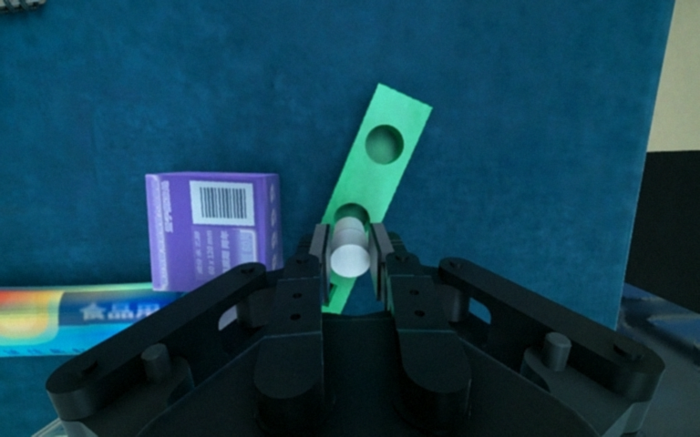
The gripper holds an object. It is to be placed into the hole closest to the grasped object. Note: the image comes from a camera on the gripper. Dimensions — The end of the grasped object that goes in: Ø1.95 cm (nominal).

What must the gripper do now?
Tilt the object's back end 20° toward the top of the picture, pivoting on its leading end. Move the object 1.6 mm to the right and 3.5 mm toward the top of the picture. Then push it straight in.
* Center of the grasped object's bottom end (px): [349, 229]
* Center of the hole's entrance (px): [351, 221]
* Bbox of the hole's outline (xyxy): [332, 202, 370, 239]
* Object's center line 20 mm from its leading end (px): [349, 249]
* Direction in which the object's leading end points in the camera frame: [-0.02, -0.51, 0.86]
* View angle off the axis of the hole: 11°
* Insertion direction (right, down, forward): [-0.02, -0.18, 0.98]

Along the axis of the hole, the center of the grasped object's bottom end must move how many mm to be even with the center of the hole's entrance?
Hard to tell when looking along the axis: about 0 to 11 mm. A look from the side would help.
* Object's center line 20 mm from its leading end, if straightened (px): [349, 237]
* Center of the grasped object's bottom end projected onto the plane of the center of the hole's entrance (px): [348, 227]
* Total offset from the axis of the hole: 3.8 mm
